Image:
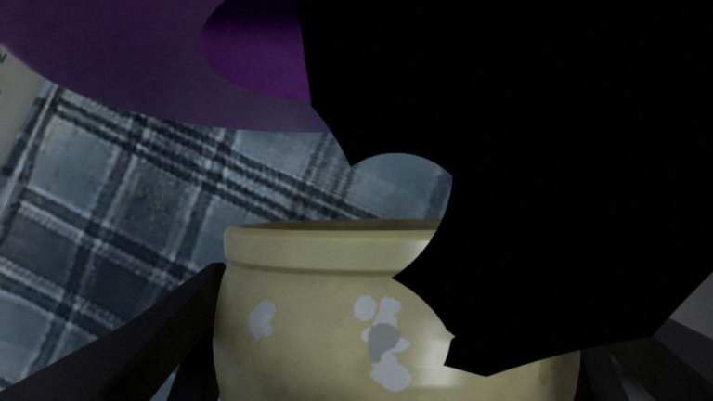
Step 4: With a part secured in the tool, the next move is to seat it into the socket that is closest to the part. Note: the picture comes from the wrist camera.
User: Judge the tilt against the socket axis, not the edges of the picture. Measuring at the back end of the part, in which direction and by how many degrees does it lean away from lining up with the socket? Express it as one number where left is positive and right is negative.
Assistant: +5°
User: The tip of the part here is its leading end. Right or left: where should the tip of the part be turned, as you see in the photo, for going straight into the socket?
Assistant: left
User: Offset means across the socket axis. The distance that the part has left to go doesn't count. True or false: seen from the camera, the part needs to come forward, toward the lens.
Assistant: True
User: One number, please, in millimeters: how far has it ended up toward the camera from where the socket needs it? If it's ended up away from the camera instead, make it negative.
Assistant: -13.1 mm
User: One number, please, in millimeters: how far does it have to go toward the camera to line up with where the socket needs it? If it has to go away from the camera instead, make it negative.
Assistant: +13.1 mm
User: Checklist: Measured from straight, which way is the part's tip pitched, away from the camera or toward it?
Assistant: The tip is pitched 5° toward the camera.
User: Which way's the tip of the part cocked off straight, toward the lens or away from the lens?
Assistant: Toward
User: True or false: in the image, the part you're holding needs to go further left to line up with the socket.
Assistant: False
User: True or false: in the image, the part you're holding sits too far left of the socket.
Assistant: True
